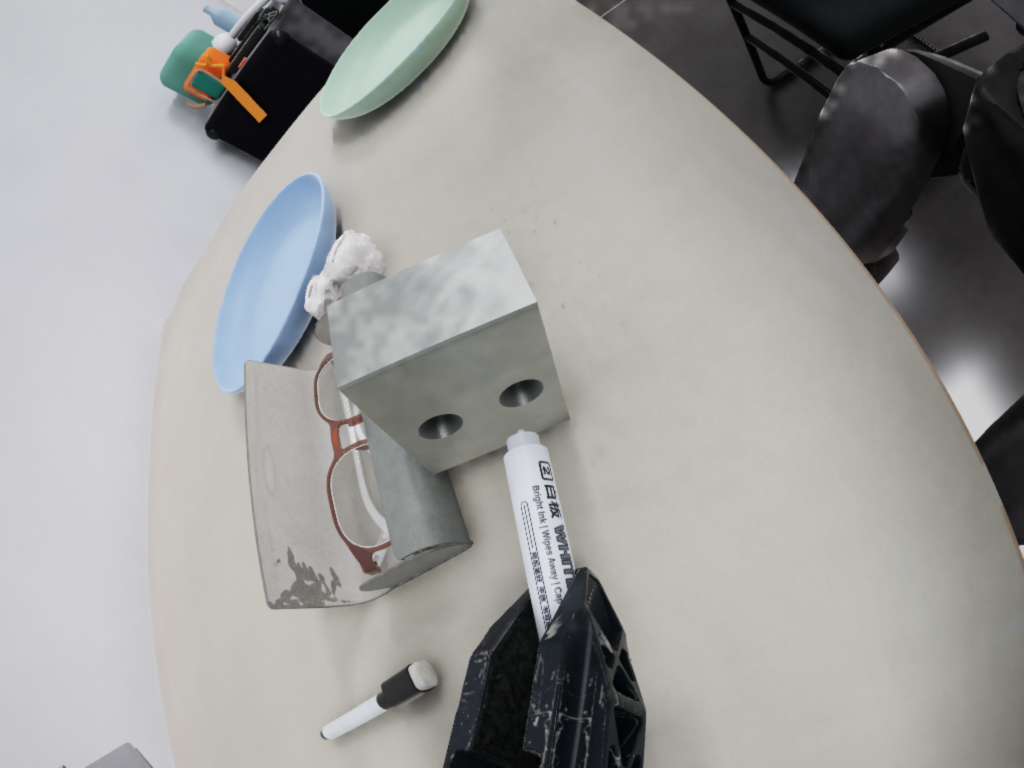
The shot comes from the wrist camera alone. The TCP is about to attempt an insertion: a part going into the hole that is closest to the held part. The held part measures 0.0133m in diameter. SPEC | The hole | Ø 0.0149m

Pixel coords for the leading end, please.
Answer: (520, 429)
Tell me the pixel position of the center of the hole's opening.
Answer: (521, 393)
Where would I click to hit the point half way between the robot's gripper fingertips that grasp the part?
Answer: (563, 579)
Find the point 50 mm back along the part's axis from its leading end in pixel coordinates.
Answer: (554, 592)
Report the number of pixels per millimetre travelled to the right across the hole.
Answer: 3.2
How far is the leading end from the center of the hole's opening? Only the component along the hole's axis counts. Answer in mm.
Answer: 12 mm
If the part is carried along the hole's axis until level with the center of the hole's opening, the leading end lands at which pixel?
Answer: (508, 399)
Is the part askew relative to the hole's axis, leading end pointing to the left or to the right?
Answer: Right
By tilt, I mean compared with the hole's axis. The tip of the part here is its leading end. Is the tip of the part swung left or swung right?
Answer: It's swung right.
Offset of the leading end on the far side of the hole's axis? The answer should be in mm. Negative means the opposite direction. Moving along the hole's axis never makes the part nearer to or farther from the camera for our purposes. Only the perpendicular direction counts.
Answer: 0
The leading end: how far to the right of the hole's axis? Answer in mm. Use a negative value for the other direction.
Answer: -4
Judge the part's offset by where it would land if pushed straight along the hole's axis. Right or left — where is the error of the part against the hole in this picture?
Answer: Left
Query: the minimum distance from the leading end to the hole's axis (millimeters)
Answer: 4 mm
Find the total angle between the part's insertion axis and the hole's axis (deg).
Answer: 8.3°
